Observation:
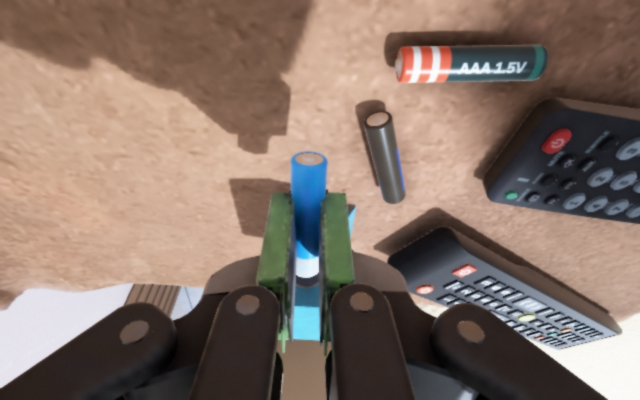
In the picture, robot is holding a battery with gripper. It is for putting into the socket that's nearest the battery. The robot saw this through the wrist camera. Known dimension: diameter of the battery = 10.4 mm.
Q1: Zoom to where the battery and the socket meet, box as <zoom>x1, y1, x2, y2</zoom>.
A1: <zoom>200, 150, 440, 390</zoom>
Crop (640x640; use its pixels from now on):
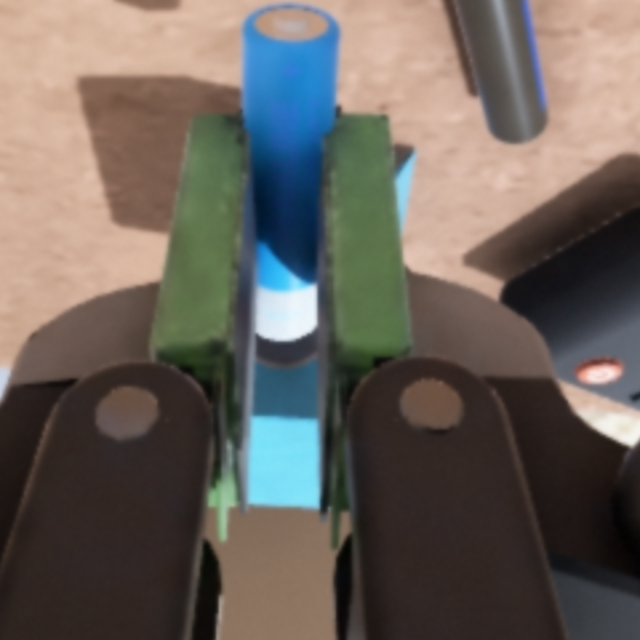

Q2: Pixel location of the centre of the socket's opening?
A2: [284, 322]

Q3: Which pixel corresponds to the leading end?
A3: [282, 313]

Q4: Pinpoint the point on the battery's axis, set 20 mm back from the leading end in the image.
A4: [286, 196]

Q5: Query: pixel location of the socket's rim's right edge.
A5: [329, 321]

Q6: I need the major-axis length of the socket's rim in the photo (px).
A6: 91

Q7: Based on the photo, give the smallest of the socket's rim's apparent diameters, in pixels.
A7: 80

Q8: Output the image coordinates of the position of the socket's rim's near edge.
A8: [284, 364]

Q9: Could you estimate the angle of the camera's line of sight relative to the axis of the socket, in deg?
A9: 29

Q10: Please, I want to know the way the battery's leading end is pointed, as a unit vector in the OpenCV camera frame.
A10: [-0.05, 0.82, 0.57]

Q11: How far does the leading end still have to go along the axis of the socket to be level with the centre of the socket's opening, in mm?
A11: 19 mm

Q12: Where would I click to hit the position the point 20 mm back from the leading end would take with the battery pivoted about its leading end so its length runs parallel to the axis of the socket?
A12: [281, 226]

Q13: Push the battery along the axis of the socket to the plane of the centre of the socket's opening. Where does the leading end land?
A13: [283, 376]

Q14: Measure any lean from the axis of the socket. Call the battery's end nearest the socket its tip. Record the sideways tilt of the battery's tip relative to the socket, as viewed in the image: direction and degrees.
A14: Left, 2°

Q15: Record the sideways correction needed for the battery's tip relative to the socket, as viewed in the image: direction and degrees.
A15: Right, 2°

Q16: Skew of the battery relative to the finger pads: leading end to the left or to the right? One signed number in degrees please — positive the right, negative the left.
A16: -1

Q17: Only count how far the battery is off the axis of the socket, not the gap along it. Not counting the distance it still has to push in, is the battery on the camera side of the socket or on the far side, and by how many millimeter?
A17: On the camera side, 9 mm.

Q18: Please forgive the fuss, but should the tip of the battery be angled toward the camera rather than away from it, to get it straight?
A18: No
